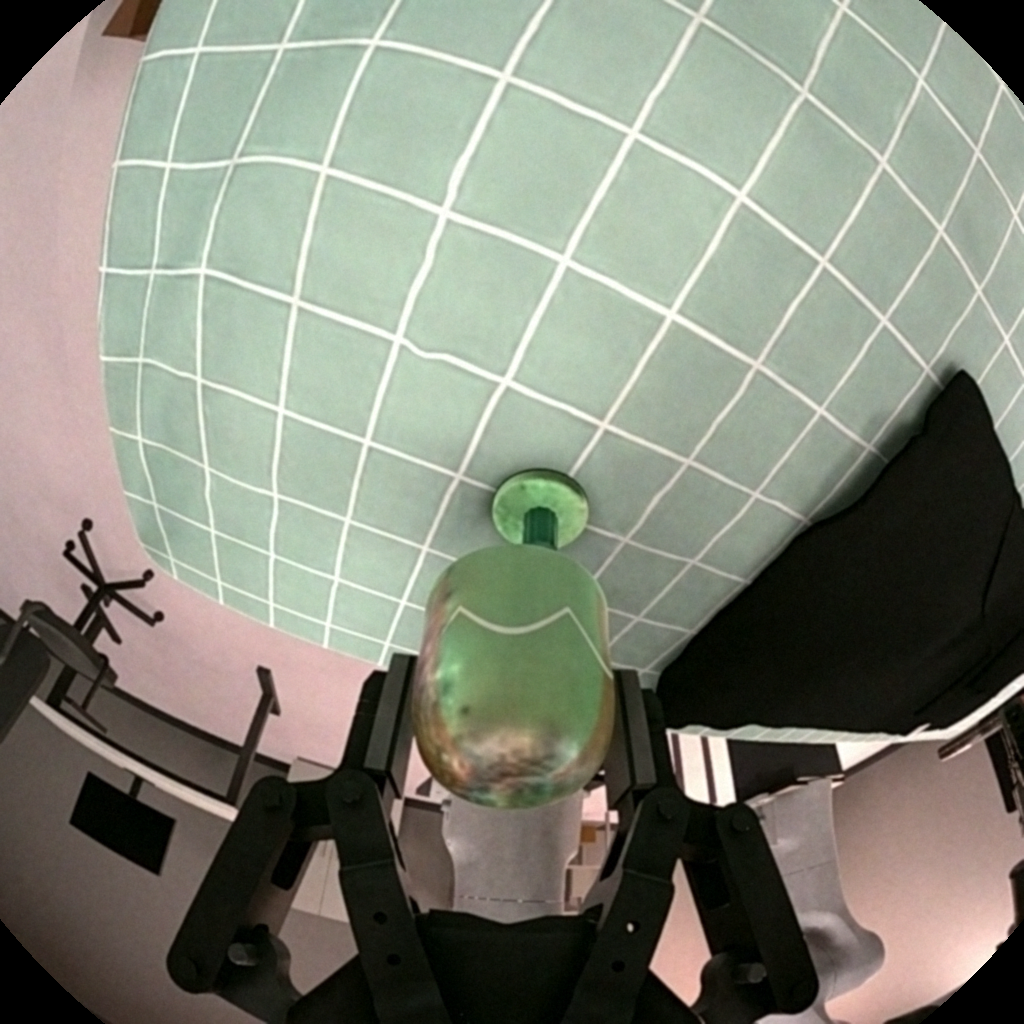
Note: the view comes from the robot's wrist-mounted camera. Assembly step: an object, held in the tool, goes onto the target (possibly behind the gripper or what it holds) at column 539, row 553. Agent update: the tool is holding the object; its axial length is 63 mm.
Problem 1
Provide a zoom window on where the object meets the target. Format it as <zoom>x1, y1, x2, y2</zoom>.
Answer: <zoom>400, 420, 720, 740</zoom>
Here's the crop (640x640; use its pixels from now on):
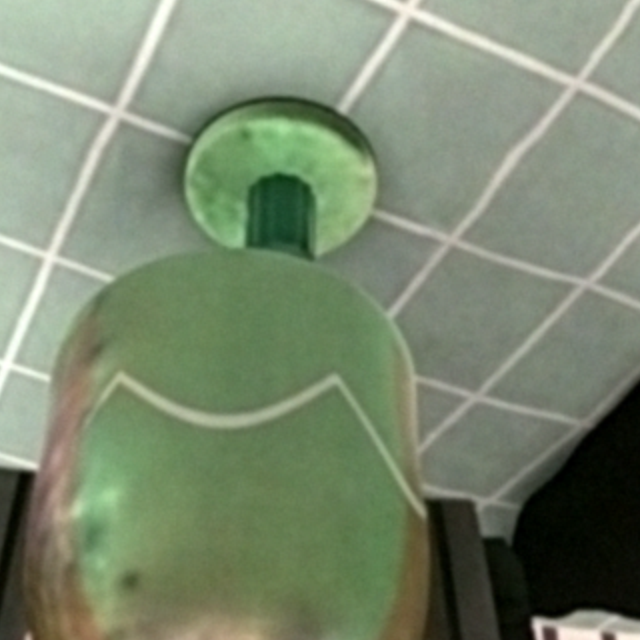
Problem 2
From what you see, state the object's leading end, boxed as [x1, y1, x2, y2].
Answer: [51, 244, 414, 521]
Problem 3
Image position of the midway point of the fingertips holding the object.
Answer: [225, 537]
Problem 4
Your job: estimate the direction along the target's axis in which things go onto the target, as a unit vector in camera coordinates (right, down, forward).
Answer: [0.06, -0.64, 0.76]
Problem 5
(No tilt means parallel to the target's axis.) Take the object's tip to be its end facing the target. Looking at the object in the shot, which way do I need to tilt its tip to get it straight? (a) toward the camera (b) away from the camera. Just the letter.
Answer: a
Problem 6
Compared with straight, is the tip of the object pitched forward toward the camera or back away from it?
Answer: The tip is pitched back away from the camera.
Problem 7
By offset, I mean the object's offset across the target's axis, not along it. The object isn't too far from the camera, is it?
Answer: Yes, it is.
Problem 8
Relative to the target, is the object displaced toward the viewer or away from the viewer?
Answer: Away from the viewer
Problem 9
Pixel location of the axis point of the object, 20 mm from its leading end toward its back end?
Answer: [229, 486]
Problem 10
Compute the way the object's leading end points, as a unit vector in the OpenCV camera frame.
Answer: [0.02, -0.45, 0.89]
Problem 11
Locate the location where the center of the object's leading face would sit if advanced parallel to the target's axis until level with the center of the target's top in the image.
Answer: [240, 282]
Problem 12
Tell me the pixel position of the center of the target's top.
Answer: [278, 267]
